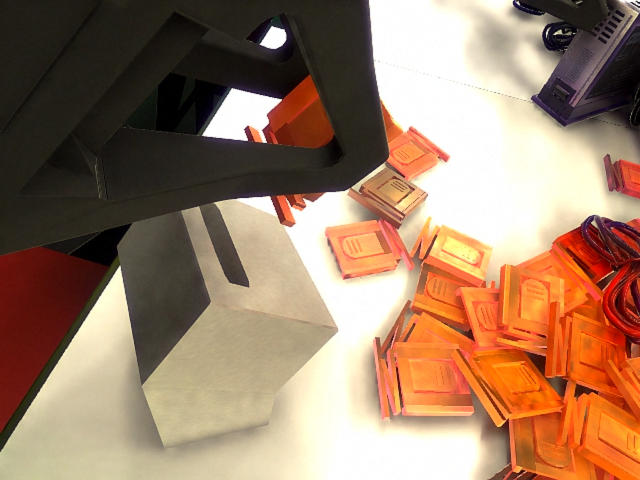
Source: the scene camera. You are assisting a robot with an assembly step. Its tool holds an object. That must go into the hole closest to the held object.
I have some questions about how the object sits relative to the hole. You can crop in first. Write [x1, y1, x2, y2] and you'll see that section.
[90, 0, 360, 270]
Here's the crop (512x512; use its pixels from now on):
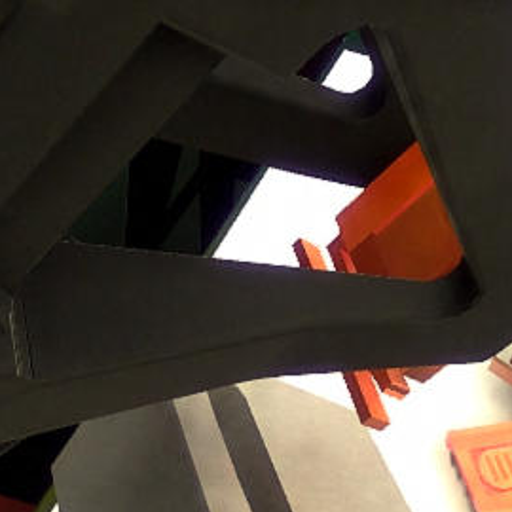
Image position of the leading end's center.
[333, 333]
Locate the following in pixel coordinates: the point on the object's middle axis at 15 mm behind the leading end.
[412, 266]
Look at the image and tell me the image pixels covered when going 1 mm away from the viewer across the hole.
3.1
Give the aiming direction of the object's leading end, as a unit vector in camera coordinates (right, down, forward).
[-0.74, 0.54, 0.40]
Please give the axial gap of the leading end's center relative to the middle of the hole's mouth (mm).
23.5 mm
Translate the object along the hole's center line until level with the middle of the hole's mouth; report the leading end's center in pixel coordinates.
[241, 452]
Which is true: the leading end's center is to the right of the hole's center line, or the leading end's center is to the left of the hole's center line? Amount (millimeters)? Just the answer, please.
Left, 1.1 mm
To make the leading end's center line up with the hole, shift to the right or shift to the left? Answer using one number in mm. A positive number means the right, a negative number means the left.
+1.1
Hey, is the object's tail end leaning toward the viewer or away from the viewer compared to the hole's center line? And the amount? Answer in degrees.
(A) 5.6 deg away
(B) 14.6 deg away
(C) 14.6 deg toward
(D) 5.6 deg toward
D
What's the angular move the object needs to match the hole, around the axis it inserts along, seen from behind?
8.3 degrees clockwise
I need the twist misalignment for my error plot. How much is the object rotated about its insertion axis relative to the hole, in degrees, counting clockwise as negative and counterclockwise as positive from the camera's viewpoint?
8.3°
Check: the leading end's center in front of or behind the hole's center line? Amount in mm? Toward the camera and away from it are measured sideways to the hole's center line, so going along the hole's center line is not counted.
In front, 1.1 mm
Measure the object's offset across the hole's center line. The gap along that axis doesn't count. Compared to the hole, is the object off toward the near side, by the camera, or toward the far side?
Toward the near side, 1.1 mm.
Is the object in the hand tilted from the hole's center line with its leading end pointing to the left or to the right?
Left
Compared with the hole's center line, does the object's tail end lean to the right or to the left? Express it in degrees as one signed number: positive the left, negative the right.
-10.3
